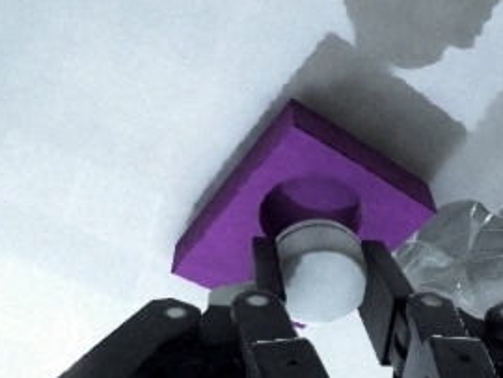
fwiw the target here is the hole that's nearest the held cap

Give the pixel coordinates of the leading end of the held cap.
[315, 260]
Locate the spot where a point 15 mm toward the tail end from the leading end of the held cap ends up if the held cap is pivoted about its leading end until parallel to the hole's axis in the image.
[318, 297]
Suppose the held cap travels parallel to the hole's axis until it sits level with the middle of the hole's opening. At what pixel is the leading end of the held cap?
[311, 215]
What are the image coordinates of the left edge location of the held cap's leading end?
[267, 266]
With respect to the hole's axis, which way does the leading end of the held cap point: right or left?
left
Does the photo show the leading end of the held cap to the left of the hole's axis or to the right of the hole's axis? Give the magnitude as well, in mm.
left, 0.1 mm
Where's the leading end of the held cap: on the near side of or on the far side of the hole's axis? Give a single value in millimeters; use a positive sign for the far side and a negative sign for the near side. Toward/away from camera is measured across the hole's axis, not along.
-0.5
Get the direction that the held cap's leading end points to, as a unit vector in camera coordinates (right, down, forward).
[0.00, -0.54, 0.84]
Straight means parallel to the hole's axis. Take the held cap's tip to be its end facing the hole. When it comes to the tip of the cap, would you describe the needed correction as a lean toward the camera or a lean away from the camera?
Toward
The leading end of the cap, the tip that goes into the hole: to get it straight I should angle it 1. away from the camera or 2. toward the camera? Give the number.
2
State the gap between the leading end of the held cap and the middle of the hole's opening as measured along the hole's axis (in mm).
21.8 mm
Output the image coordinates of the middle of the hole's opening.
[311, 216]
